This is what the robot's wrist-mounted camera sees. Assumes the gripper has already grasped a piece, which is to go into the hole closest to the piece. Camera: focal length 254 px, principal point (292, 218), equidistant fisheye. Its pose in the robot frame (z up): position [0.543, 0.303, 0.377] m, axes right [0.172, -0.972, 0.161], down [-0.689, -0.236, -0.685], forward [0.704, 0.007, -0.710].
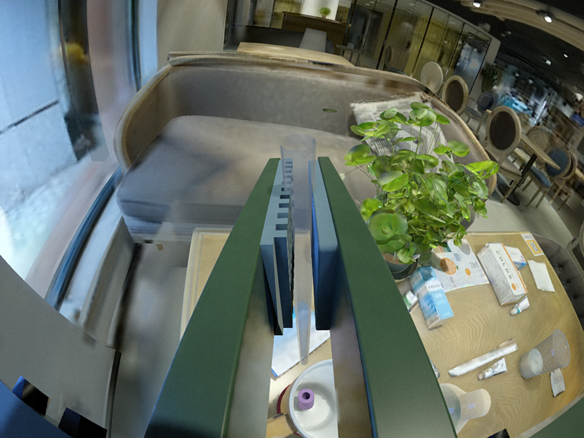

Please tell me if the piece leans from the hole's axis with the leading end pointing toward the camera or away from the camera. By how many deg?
away, 12°

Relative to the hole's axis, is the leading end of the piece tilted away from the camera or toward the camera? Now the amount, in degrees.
away, 12°

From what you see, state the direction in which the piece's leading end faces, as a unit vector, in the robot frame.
[0.04, -0.20, -0.98]

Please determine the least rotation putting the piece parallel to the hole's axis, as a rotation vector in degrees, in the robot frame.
[-3, 11, -2]

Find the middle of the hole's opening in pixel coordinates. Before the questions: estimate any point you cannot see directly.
(306, 395)

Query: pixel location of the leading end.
(304, 361)

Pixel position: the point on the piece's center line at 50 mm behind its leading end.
(303, 345)

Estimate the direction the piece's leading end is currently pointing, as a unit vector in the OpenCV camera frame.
[0.05, 0.69, 0.72]

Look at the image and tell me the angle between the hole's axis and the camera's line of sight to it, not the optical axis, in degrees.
16°

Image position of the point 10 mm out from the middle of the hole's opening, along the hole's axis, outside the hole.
(305, 393)

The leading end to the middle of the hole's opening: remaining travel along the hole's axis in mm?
Can't tell exactly from this far: about 92 to 125 mm. A closer look would settle it.

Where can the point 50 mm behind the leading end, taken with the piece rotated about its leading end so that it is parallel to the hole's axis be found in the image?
(302, 332)

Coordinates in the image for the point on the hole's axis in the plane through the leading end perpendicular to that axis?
(304, 361)

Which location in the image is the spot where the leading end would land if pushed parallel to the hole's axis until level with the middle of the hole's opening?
(306, 395)
